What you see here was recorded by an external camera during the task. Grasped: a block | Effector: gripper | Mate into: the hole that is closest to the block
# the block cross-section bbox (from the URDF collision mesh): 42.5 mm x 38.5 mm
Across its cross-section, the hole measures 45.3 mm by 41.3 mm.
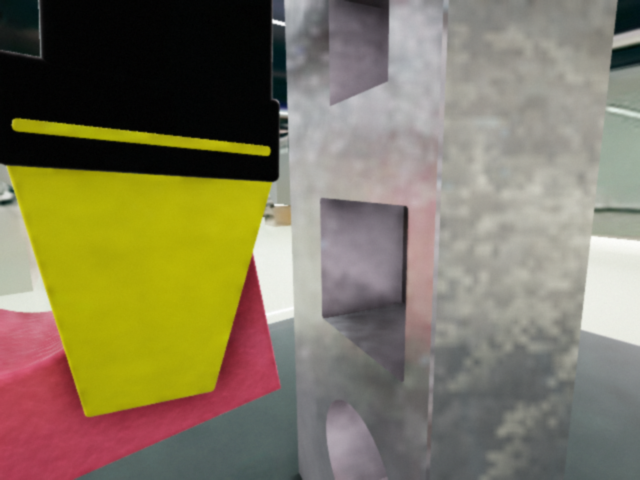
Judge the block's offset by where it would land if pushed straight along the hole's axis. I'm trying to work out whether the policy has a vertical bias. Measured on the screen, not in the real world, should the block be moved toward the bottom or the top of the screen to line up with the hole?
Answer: Bottom

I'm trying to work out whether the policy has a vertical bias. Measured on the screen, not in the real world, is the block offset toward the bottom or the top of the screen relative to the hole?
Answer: Top

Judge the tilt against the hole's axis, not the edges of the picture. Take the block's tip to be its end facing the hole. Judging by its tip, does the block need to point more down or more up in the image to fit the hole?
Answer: down

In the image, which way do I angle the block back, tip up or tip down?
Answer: Tip down

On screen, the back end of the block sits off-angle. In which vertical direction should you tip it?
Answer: Up
